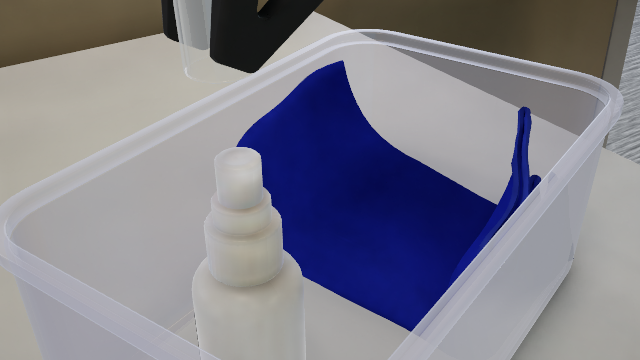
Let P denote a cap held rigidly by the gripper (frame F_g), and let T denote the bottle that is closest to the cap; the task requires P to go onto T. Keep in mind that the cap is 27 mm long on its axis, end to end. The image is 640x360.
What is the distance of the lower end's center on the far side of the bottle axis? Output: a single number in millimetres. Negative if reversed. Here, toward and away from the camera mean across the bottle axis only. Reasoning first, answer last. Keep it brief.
Lower end at (222,68), bottle at (237,156)
Gap along the axis ≈ 24.2 mm
Pushed straight on, it lands at (229,144)
Its miss has a component of 12.8 px to the far side
Scale that way ≈ 1.63 px/mm
Offset = 12.8 / 1.63 = 7.9 mm
Answer: 7.9

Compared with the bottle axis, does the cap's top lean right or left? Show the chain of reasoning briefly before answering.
Lower end at (222,68)
10 mm back along its center line: (218,34)
If it were straight, that would be at (219,34)
The difference has a component of 1.1 px left
At about 3.69 px/mm, that's 1.1 / 3.69 = 0.3 mm
Its top leans asin(0.3 / 10) = 2° that way, so its lower end points right
Answer: Left

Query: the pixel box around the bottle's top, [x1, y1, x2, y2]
[213, 145, 261, 168]

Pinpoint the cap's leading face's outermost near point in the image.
(223,84)

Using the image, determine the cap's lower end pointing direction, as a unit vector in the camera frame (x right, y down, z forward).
[0.04, 0.85, 0.53]
